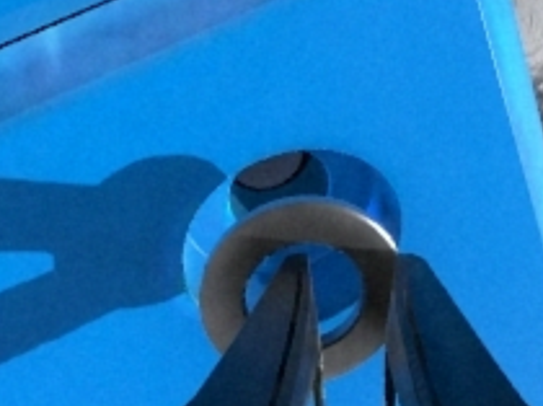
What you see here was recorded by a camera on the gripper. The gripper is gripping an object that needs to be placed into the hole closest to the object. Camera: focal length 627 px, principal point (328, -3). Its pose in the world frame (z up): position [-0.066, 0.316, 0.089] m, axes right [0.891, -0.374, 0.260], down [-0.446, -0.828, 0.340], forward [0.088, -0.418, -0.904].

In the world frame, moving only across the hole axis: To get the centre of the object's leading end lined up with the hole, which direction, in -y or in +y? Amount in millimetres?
-y, 9.6 mm
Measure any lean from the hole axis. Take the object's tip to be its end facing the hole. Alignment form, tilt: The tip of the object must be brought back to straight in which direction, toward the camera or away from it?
The tip must be brought back 10° toward the camera.
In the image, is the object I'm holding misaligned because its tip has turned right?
Yes
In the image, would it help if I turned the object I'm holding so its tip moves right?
No
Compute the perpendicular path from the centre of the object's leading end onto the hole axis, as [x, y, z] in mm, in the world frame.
[-1.0, -9.6, 0.0]
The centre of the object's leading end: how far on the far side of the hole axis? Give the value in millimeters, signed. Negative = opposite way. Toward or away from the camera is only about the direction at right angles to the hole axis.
-9.6
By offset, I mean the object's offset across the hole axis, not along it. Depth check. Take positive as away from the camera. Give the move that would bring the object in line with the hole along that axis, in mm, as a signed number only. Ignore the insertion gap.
+9.6
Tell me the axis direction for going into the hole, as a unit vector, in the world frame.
[0.00, 0.00, -1.00]
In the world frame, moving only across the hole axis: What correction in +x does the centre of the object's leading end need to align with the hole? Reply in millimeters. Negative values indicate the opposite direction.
-1.0
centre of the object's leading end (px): (303, 286)
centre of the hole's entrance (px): (296, 246)
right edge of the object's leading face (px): (400, 257)
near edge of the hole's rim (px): (270, 157)
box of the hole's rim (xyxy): [183, 150, 400, 332]
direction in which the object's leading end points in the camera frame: [-0.11, -0.20, 0.97]
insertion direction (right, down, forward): [-0.26, -0.34, 0.90]
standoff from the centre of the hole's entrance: 18.4 mm
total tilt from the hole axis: 12°
